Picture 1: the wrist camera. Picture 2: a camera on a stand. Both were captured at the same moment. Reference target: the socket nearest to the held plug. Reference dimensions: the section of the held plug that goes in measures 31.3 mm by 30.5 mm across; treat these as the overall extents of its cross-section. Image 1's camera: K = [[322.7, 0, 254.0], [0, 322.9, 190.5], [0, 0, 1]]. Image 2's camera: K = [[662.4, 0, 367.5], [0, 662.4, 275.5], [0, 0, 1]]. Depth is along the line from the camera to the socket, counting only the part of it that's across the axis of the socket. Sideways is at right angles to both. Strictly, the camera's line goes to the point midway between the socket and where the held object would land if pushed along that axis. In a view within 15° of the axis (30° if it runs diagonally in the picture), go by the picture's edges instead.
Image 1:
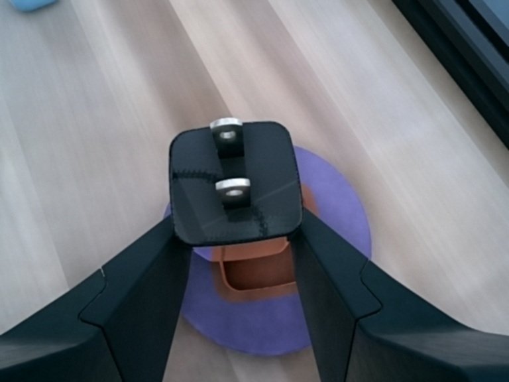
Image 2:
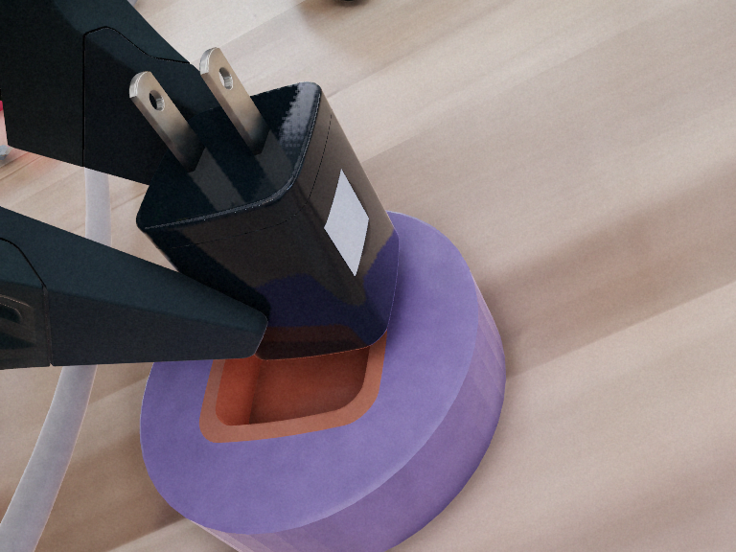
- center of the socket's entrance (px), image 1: [265, 238]
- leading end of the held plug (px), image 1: [240, 215]
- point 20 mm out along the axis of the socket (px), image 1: [267, 229]
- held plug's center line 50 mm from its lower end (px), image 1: [230, 160]
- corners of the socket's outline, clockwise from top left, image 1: [211, 200], [303, 186], [323, 278], [223, 295]
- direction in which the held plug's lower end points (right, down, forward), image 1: [0.00, 0.29, 0.96]
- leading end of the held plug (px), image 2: [327, 293]
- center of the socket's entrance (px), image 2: [295, 344]
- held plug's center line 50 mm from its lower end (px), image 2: [187, 91]
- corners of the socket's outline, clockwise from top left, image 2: [243, 293], [378, 263], [363, 409], [206, 431]
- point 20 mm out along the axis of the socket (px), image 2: [244, 284]
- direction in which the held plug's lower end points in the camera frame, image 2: [0.38, 0.63, 0.68]
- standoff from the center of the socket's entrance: 4.9 mm
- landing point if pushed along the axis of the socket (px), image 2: [338, 307]
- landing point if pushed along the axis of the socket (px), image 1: [241, 218]
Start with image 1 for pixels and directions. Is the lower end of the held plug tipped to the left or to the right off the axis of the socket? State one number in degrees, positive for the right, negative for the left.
+0.2
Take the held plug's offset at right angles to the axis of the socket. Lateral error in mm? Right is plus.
-8.7 mm
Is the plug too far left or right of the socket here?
left
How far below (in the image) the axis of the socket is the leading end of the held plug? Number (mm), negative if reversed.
-7.4
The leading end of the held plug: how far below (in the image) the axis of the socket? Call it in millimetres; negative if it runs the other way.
-7.4
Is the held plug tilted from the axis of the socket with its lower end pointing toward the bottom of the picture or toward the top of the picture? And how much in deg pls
down, 1.4°
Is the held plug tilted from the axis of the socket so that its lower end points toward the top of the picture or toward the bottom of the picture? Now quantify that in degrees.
down, 1.4°
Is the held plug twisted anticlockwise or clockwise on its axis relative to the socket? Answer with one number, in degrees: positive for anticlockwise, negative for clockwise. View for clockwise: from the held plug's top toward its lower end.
-2.5
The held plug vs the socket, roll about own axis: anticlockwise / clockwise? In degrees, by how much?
clockwise, 2.5°
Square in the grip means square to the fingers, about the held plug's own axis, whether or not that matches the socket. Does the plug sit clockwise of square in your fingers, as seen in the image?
No
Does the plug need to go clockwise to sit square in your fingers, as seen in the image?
Yes
